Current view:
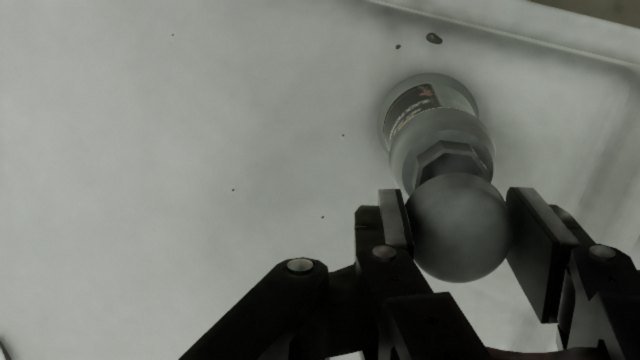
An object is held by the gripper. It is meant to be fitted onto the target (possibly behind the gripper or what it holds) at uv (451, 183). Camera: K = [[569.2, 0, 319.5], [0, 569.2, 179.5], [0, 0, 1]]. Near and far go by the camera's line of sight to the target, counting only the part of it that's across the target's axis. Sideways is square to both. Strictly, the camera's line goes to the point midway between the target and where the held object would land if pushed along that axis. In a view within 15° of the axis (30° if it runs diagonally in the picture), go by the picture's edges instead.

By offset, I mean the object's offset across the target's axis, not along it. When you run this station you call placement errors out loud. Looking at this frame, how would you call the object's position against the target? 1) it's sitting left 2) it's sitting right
1
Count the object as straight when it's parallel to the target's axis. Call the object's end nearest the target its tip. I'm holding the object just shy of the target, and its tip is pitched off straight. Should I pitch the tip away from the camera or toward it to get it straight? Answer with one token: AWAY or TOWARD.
TOWARD
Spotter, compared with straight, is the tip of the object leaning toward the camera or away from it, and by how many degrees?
Away from the camera, 4°
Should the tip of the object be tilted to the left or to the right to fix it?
The tip should be tilted to the right.
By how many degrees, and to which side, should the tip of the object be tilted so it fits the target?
3° to the right
